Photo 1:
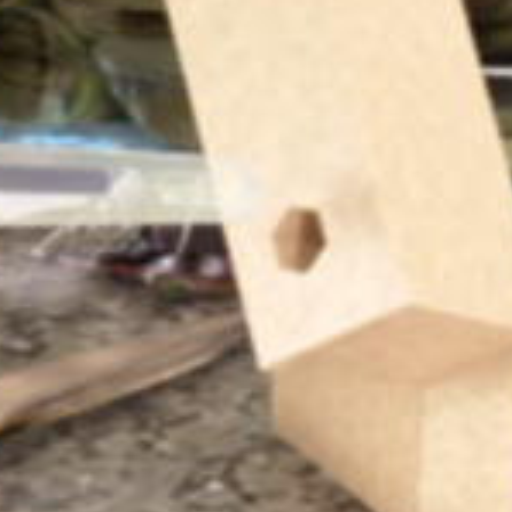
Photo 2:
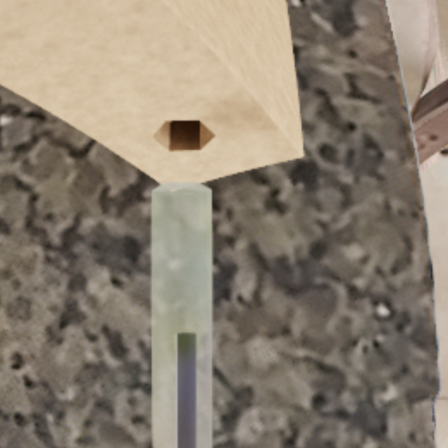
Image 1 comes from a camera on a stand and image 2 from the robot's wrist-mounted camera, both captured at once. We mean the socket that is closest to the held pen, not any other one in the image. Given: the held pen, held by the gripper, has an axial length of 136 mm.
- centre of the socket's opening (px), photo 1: [298, 239]
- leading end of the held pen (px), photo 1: [237, 189]
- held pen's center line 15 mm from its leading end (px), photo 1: [140, 187]
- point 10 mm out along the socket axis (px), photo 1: [246, 225]
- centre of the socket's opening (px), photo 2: [183, 136]
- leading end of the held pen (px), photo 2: [181, 189]
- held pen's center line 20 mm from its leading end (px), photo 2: [181, 328]
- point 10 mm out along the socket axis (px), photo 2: [183, 188]
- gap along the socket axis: 12.4 mm
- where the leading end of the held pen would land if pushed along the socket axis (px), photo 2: [182, 121]
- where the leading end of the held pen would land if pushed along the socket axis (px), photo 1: [302, 210]

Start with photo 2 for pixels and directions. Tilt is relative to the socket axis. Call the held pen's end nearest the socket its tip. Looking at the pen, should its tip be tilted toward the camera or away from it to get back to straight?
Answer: away

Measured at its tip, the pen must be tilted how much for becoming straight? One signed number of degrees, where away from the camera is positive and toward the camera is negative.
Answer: +11°

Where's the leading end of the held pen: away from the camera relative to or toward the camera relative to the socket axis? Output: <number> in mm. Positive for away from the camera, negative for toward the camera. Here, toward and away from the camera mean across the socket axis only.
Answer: -3.8

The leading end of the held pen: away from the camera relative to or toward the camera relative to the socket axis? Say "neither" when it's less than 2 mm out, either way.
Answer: toward

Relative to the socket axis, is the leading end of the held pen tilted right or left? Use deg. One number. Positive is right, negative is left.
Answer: 0
